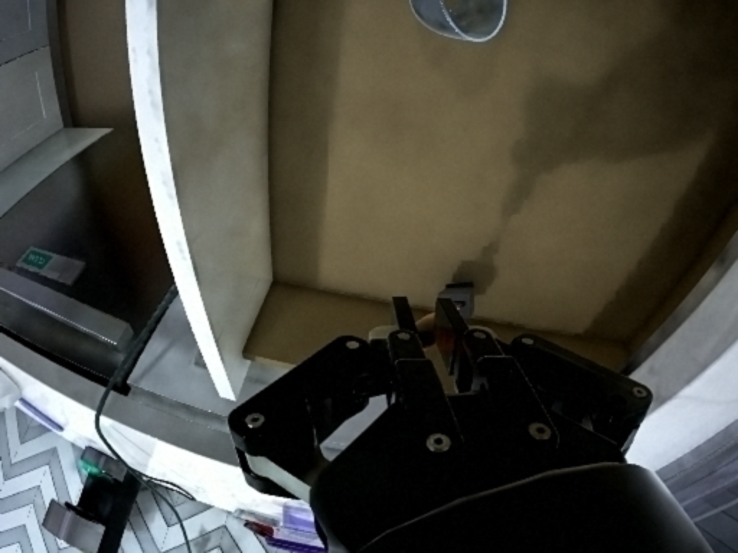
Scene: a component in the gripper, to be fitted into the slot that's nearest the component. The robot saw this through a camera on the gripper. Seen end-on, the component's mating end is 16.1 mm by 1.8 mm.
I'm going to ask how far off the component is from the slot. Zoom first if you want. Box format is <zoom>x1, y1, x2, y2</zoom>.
<zoom>380, 230, 530, 380</zoom>
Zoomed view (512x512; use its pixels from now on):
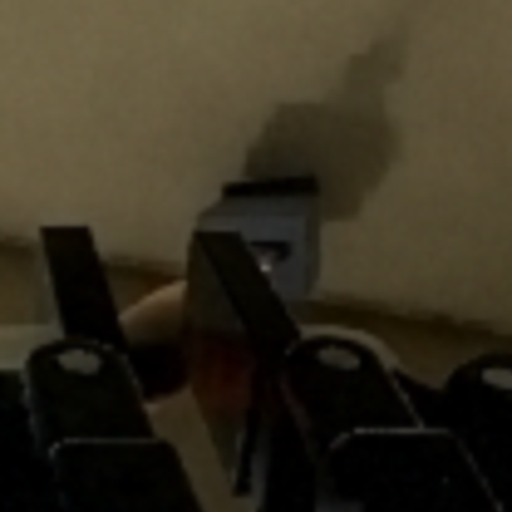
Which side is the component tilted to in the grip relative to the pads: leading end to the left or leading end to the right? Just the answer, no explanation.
Right
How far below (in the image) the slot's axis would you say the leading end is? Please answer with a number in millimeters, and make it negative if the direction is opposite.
-1.3
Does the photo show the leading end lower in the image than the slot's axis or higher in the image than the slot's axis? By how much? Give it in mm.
Higher, 1.3 mm
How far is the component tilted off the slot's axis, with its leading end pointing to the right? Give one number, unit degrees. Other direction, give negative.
+1
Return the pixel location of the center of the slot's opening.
x=252, y=252
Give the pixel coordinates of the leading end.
x=250, y=254
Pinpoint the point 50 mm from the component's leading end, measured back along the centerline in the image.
x=220, y=285
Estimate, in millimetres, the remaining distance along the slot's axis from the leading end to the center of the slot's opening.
Can't tell exactly when looking along the axis: about 0 to 20 mm. A look from the side would settle it.
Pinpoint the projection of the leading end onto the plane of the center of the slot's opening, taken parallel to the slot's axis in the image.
x=256, y=247
